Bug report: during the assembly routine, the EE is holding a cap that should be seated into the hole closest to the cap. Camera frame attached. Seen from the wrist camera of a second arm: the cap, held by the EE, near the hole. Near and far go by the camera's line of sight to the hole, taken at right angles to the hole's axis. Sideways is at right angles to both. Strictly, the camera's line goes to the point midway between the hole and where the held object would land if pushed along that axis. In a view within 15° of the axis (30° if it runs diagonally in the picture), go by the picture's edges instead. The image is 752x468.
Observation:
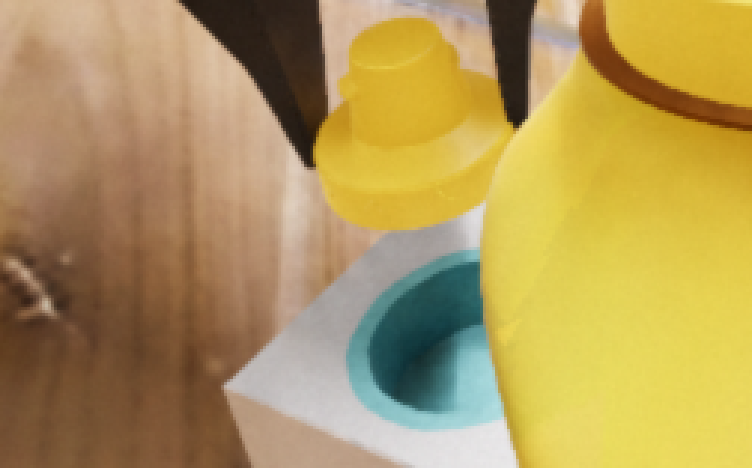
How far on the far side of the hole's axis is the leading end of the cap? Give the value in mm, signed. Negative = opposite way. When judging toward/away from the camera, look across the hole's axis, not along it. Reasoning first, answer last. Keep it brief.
Leading end at (425, 162), hole at (472, 331)
Gap along the axis ≈ 32.3 mm
Pushed straight in, it lands at (454, 279)
Its miss has a component of 54.8 px away from the camera
Scale that way ≈ 3.23 px/mm
Offset = 54.8 / 3.23 = 17.0 mm
Final answer: 17.0
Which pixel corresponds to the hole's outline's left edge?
(368, 365)
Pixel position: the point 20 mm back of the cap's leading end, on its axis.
(405, 84)
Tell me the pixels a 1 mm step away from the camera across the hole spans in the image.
3.4
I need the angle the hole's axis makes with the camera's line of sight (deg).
47
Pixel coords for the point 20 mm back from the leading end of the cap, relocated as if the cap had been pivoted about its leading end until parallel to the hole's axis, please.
(405, 84)
